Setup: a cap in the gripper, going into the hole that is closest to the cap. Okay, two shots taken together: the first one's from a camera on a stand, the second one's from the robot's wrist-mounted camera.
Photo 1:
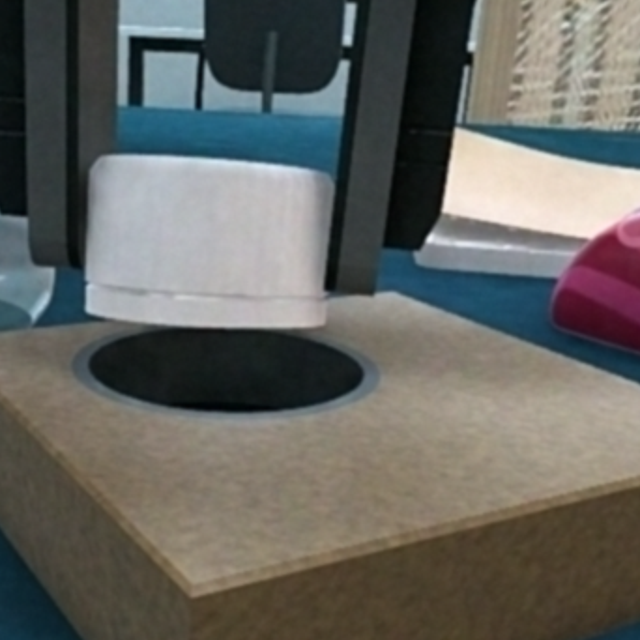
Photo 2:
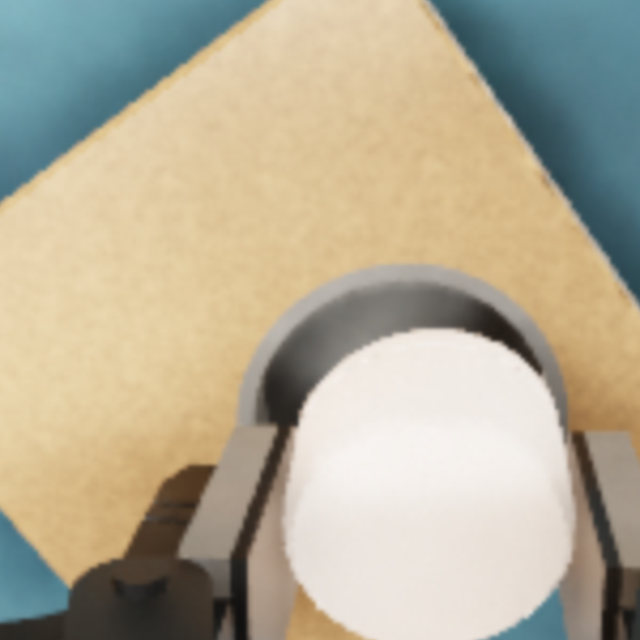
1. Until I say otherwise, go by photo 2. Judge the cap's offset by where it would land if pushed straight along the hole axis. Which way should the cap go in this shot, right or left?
It should go left.

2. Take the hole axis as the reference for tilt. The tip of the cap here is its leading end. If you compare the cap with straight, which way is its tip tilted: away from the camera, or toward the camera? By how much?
Toward the camera, 10 degrees

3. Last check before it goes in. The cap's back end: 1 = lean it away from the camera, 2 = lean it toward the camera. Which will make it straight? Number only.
2
